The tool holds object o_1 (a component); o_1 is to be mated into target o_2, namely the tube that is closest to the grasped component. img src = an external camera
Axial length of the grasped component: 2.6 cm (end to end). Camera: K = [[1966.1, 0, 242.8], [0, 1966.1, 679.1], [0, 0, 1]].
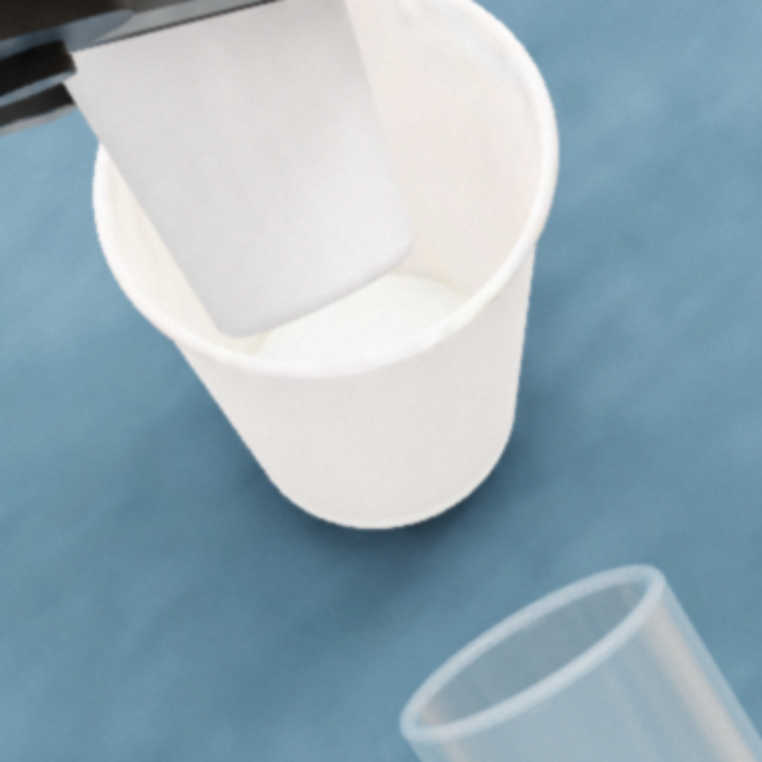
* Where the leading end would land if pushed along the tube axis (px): x=525, y=623
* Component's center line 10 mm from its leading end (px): x=259, y=159
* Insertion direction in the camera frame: [0.54, 0.82, 0.19]
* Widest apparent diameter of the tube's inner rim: 269 px
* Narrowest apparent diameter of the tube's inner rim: 67 px
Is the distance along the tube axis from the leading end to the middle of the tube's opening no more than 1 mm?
No
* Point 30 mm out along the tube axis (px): x=295, y=276
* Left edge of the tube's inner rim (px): x=411, y=715
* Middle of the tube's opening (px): x=525, y=645
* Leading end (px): x=320, y=292
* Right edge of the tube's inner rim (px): x=642, y=574
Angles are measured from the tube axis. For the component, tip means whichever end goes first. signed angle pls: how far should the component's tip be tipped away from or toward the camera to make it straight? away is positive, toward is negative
-6°
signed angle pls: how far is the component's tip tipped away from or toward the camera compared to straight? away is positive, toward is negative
+6°
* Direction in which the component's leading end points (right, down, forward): [0.42, 0.85, 0.30]
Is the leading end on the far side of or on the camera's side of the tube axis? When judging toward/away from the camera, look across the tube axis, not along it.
Far side
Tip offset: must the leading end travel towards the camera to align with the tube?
Yes
